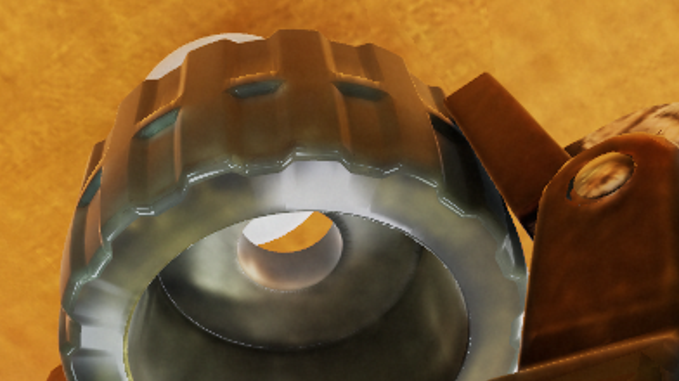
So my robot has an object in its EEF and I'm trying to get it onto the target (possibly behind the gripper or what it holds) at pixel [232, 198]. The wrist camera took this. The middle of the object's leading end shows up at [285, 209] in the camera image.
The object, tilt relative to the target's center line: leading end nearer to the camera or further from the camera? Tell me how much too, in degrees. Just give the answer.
nearer, 1 degree
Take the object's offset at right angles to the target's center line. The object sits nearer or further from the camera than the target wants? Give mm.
Further, 1.9 mm.
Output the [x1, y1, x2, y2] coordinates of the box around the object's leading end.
[85, 25, 478, 353]
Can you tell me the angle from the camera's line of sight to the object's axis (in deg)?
36 degrees
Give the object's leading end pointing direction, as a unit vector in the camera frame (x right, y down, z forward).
[-0.08, -0.48, 0.87]
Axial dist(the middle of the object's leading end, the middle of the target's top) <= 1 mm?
yes
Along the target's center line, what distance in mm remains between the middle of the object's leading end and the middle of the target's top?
0.8 mm
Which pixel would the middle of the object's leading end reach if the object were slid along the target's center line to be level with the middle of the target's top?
[285, 206]
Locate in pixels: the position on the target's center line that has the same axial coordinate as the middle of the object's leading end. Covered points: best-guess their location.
[232, 200]
